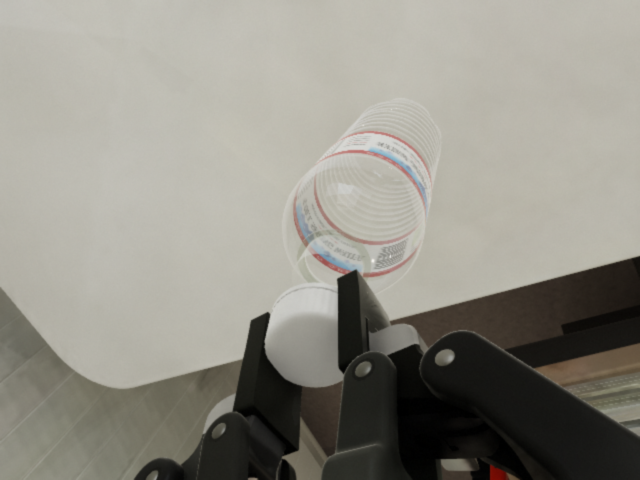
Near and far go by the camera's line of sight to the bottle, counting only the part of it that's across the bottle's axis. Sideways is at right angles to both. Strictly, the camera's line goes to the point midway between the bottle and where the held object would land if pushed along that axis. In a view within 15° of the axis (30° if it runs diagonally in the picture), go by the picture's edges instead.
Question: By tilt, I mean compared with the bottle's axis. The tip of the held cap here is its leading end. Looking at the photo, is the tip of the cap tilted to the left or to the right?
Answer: To the left.

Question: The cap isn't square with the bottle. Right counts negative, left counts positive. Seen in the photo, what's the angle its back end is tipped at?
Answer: -11°

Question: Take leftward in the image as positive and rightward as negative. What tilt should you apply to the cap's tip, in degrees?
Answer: -11°

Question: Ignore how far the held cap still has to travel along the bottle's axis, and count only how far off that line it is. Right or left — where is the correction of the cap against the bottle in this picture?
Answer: Left

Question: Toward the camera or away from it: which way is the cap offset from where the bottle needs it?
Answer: Toward

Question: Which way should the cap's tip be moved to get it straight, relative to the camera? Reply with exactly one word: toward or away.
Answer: toward

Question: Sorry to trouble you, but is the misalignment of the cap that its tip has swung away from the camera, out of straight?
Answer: Yes

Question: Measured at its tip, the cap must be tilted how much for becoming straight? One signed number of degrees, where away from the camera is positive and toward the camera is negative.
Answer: -7°
